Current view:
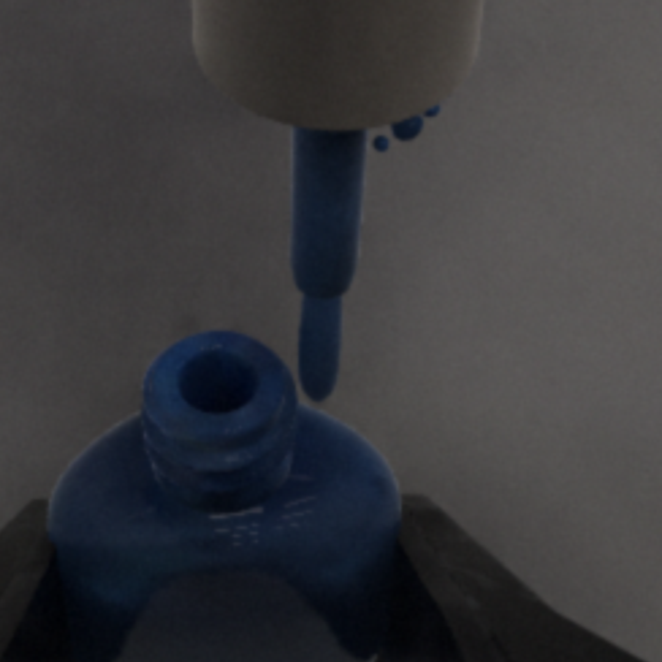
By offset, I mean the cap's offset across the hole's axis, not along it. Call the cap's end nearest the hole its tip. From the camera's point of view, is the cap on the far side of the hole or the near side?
The near side

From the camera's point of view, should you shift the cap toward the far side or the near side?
The far side

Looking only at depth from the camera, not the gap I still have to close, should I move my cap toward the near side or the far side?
Toward the far side.

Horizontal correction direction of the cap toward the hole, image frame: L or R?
L

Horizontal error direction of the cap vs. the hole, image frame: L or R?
R

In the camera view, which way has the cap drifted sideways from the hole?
To the right
